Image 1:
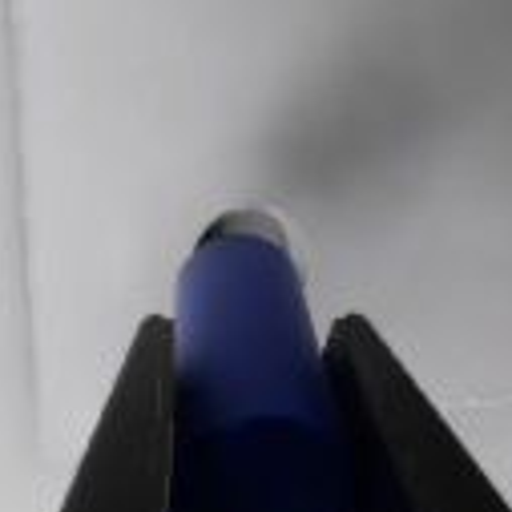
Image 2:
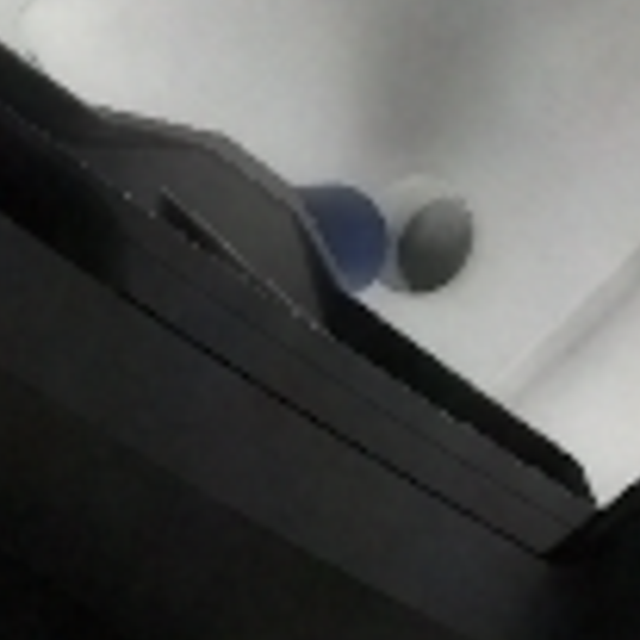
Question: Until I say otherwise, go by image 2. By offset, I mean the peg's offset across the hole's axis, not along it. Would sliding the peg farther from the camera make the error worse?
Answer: Yes
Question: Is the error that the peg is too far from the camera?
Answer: Yes
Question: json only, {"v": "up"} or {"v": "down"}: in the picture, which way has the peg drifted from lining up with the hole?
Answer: {"v": "down"}
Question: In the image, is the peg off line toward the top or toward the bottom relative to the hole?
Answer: Toward the bottom
